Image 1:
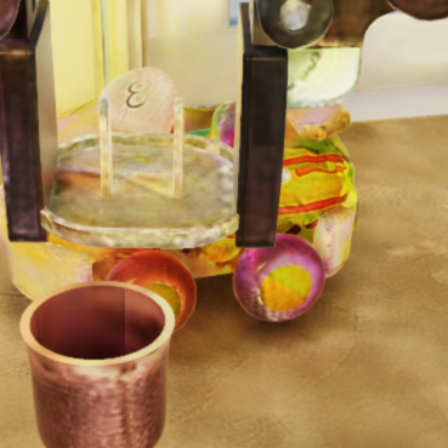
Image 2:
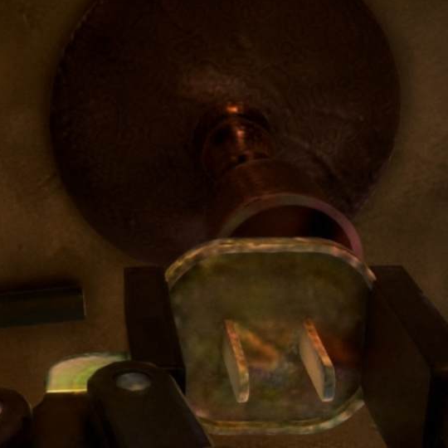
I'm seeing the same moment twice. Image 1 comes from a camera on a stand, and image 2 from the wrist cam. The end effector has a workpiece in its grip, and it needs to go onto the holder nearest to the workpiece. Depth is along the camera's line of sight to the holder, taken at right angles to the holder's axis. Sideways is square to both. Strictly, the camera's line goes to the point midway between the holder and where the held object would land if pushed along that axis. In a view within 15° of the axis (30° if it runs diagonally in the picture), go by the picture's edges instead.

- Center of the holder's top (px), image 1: x=97, y=320
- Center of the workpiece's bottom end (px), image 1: x=143, y=195
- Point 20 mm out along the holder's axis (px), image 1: x=94, y=229
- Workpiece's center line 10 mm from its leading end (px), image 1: x=142, y=146
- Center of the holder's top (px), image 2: x=285, y=267
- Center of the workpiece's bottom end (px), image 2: x=264, y=333
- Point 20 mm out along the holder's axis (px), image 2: x=308, y=318
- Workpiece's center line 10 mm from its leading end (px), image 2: x=275, y=361
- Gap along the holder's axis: 28.0 mm
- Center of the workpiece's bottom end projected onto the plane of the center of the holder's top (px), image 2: x=238, y=258
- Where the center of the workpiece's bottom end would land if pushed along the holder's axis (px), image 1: x=145, y=327
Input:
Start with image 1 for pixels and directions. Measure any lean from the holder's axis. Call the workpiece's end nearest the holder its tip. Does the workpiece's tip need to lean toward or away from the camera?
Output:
It needs to lean toward the camera.
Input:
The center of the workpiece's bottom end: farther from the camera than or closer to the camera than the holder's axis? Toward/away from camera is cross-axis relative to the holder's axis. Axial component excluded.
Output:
Closer
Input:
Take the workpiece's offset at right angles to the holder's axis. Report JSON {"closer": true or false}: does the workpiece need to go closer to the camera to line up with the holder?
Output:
{"closer": false}
